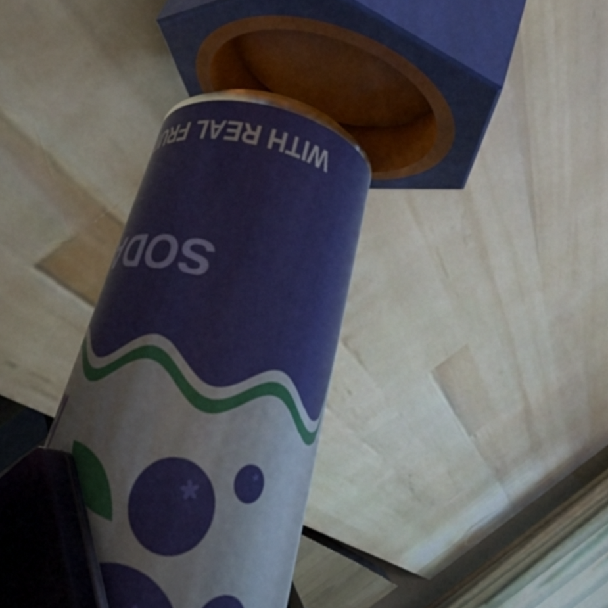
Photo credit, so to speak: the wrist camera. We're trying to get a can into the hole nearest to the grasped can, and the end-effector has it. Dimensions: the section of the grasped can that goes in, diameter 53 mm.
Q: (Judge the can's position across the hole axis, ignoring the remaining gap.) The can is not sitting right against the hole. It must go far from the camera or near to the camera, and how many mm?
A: Near to the camera, by 11 mm.
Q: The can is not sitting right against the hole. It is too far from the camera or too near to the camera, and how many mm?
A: Too far from the camera, by 11 mm.
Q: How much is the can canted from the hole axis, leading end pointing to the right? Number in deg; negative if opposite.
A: -6
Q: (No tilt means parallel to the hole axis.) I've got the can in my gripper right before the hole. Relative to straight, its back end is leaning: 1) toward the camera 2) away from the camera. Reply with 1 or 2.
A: 1
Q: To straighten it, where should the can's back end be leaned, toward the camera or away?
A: It should be leaned away from the camera.
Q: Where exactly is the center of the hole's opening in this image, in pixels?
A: x=317, y=111
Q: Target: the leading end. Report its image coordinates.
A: x=268, y=141
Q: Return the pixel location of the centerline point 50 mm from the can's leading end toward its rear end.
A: x=215, y=333
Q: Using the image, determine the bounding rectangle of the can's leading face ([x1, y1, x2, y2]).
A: [183, 86, 359, 184]
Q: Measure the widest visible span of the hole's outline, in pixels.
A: 237 px
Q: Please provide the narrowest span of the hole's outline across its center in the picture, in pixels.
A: 126 px
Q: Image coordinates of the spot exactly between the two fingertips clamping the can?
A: x=122, y=478
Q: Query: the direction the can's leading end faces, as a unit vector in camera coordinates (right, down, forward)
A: [0.26, -0.89, 0.38]
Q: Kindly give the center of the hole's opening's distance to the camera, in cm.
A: 14.1 cm
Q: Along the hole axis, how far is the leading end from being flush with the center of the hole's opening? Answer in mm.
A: 6 mm
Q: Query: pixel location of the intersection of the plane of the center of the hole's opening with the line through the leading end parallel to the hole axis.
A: x=277, y=120
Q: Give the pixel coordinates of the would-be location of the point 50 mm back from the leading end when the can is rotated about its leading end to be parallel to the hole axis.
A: x=191, y=326
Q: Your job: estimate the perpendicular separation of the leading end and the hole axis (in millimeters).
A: 14 mm
